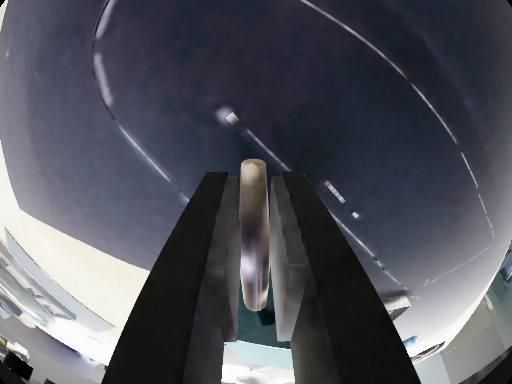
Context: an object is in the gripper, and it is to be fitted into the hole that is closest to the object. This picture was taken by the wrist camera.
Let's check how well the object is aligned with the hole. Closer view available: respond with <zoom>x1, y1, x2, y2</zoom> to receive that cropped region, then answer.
<zoom>200, 230, 310, 340</zoom>
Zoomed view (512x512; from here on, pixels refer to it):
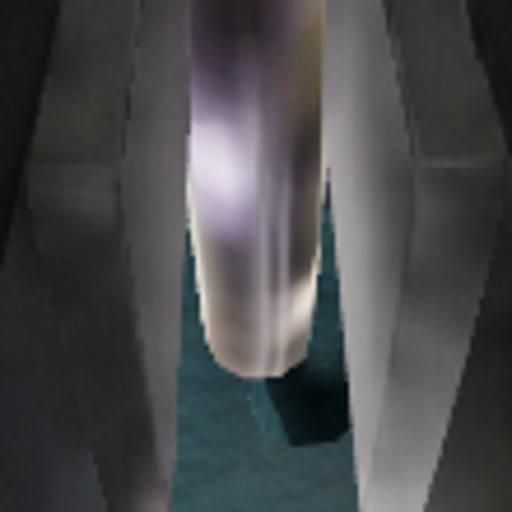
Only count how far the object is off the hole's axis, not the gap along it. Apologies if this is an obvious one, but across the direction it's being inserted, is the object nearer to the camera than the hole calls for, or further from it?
further
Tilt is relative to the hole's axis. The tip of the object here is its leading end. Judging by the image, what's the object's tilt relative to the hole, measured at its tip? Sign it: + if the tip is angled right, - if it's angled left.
-9.2°
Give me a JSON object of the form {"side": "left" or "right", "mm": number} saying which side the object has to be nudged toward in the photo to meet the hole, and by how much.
{"side": "right", "mm": 3}
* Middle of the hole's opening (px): (310, 392)
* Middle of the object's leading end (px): (258, 334)
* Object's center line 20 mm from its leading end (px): (256, 223)
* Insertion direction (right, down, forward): [0.17, 0.82, 0.54]
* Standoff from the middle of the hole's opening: 11 mm
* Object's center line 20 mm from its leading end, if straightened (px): (219, 229)
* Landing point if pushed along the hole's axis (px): (276, 379)
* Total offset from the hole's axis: 4 mm
